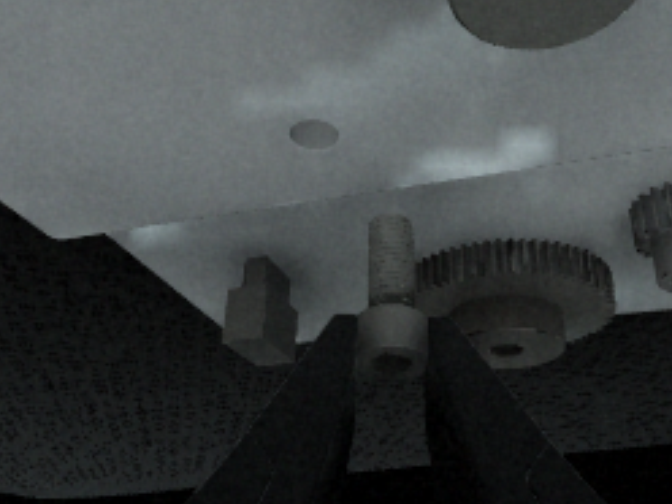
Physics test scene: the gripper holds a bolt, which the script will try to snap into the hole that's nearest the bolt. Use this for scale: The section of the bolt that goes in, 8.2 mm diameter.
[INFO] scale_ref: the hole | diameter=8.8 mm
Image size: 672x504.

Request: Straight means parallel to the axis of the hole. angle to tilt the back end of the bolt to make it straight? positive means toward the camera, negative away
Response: -7°
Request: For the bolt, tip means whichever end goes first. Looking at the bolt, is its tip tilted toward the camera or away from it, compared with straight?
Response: away
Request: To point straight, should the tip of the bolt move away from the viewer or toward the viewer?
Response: toward
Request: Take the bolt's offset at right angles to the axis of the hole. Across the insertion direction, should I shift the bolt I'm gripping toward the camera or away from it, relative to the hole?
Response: I should shift it toward the camera.
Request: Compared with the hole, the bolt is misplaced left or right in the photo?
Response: Right
